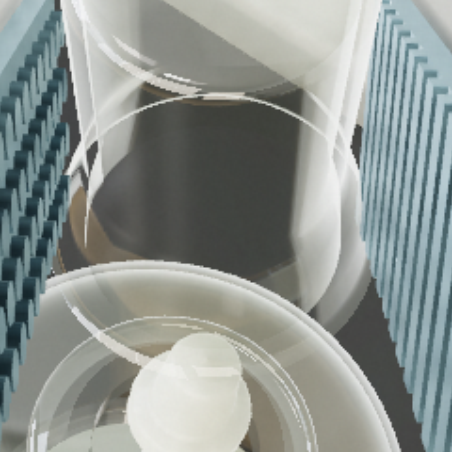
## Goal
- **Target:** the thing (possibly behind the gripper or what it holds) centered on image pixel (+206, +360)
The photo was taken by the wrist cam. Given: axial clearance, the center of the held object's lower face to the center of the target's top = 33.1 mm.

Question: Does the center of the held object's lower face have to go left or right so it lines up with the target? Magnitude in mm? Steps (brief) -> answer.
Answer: Leading end at (213, 233), target at (206, 360)
Gap along the axis ≈ 33.1 mm
Pushed straight on, it lands at (175, 358)
Its miss has a component of 30.4 px left
Scale that way ≈ 7.56 px/mm
Offset = 30.4 / 7.56 = 4.0 mm
Final answer: 4.0 mm right
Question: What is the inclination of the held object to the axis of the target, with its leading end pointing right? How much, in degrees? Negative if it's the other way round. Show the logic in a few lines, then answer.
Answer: Leading end at (213, 233)
30 mm back along its center line: (218, 46)
If it were straight, that would be at (268, 49)
The difference has a component of 47.9 px left
At about 12.23 px/mm, that's 47.9 / 12.23 = 3.9 mm
Its upper end leans asin(3.9 / 30) = 7° that way, so its leading end points right
Final answer: 7
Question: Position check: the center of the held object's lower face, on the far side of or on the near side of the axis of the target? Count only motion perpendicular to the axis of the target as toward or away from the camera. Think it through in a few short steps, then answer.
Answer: Leading end at (213, 233), target at (206, 360)
Gap along the axis ≈ 33.1 mm
Pushed straight on, it lands at (175, 358)
Its miss has a component of 8.2 px to the near side
Scale that way ≈ 6.85 px/mm
Offset = 8.2 / 6.85 = 1.2 mm
Final answer: near side
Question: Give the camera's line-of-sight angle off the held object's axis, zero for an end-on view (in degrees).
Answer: 30
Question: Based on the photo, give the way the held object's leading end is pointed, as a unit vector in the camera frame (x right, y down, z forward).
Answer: [-0.01, 0.37, 0.93]
